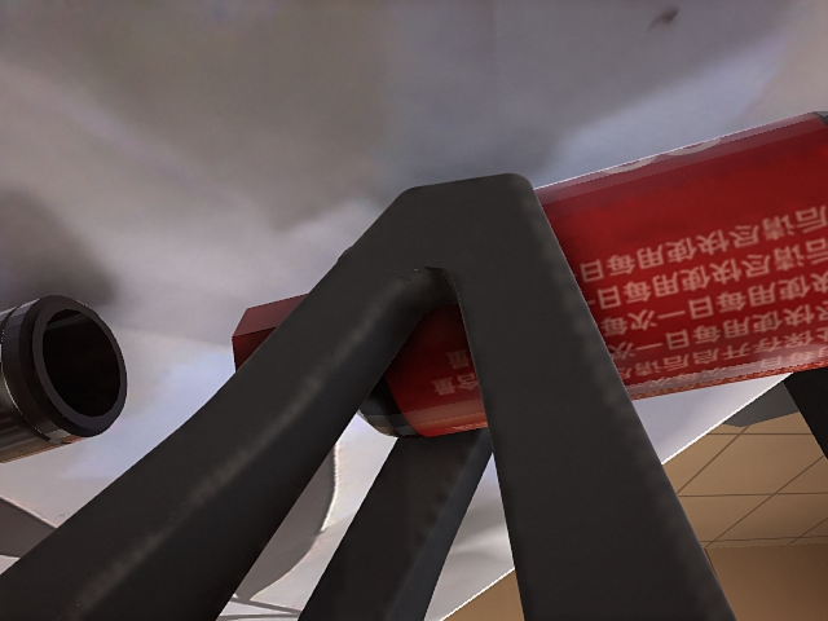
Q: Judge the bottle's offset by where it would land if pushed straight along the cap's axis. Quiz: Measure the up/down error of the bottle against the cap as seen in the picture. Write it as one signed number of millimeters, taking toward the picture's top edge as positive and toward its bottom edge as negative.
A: -7.5 mm
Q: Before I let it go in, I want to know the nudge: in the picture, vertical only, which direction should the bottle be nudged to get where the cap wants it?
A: Up
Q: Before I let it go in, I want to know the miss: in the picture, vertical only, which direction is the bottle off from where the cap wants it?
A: Down
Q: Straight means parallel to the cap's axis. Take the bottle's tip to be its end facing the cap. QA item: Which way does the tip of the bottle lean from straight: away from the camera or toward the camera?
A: The tip leans 8° away from the camera.
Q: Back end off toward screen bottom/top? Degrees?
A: Toward screen bottom, 4°
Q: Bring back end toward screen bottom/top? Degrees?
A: Toward screen top, 4°
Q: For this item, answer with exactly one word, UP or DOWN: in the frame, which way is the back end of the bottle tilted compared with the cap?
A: DOWN
